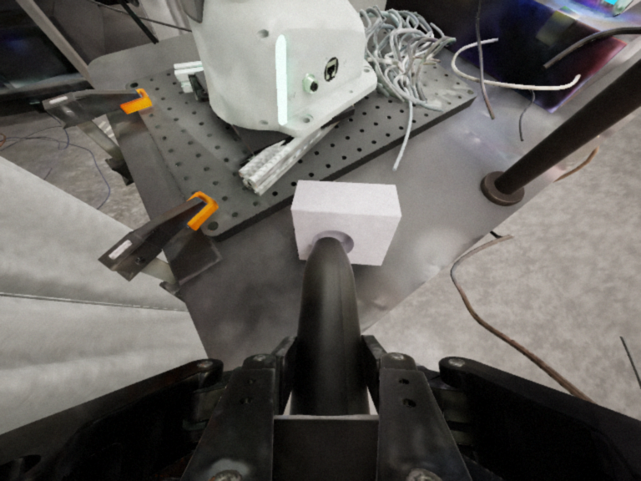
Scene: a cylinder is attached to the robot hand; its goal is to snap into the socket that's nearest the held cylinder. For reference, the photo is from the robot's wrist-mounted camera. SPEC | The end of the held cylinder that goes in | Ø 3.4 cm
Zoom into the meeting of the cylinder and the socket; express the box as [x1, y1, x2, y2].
[210, 170, 470, 430]
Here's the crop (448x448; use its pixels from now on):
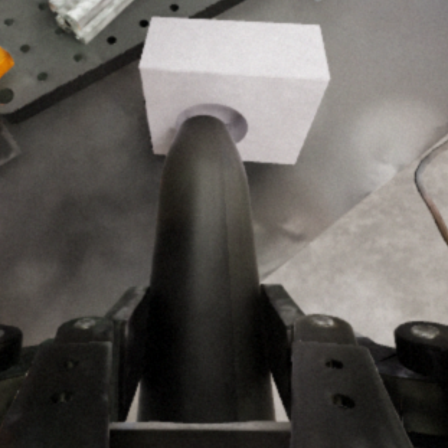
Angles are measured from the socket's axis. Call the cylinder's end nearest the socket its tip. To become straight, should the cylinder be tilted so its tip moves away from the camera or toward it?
It should be tilted so its tip moves toward the camera.
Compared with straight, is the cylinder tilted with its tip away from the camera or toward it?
It's tilted with its tip away from the camera.
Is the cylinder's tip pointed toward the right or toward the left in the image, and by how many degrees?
Toward the left, 4°
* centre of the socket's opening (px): [211, 127]
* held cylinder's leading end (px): [203, 131]
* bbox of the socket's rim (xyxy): [175, 103, 247, 148]
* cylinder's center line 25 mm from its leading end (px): [203, 171]
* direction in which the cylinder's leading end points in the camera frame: [0.02, -0.71, 0.70]
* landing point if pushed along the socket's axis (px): [203, 127]
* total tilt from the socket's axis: 8°
